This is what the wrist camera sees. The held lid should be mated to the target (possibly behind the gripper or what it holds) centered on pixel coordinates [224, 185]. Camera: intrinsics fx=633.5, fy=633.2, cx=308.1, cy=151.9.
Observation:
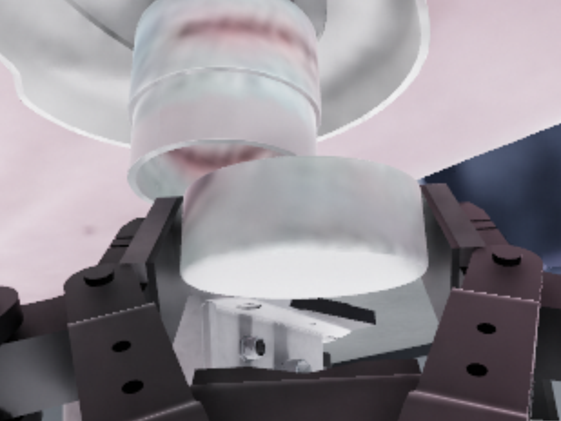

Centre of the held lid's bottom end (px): [302, 198]
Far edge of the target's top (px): [229, 219]
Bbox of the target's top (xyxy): [128, 140, 318, 219]
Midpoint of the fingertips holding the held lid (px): [303, 232]
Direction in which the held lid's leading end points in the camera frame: [-0.03, -0.92, 0.38]
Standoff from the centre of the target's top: 4.4 mm
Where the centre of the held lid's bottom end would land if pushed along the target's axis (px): [301, 181]
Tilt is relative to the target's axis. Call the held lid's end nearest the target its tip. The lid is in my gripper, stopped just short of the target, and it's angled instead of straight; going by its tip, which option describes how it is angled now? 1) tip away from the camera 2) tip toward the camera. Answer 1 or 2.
2
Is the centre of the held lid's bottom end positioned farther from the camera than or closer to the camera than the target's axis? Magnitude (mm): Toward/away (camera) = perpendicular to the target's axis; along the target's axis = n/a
Closer, 1.3 mm
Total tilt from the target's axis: 5°
